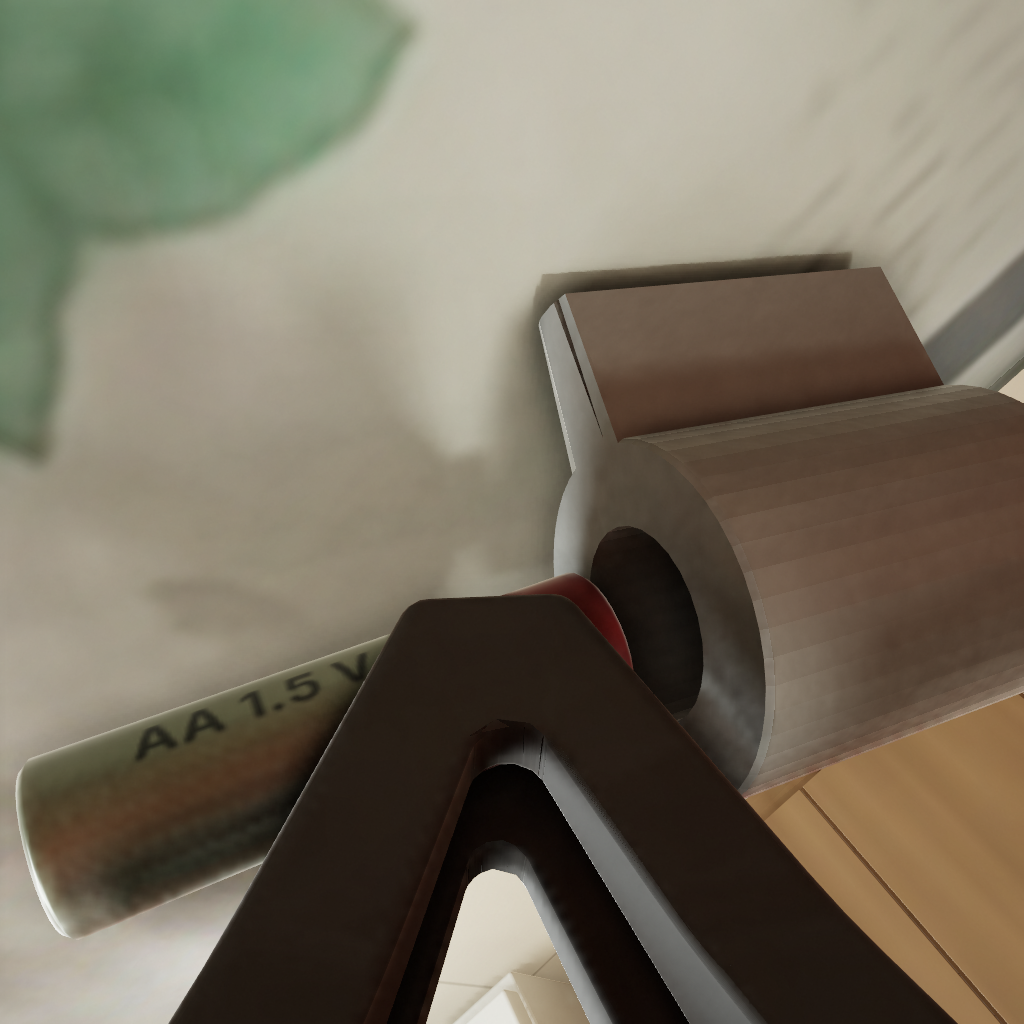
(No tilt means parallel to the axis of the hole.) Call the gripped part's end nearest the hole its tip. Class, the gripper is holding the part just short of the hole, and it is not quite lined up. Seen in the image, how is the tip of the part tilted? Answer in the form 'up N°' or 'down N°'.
up 5°
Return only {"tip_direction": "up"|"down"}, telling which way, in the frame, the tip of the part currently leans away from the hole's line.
{"tip_direction": "up"}
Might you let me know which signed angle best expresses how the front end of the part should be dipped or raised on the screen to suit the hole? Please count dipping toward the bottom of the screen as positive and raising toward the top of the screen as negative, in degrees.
+5°
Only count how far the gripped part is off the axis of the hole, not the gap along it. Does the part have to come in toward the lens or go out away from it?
in
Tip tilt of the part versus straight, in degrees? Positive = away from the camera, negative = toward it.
-5°
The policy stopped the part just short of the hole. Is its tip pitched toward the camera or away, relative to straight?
Its tip is pitched toward the camera.
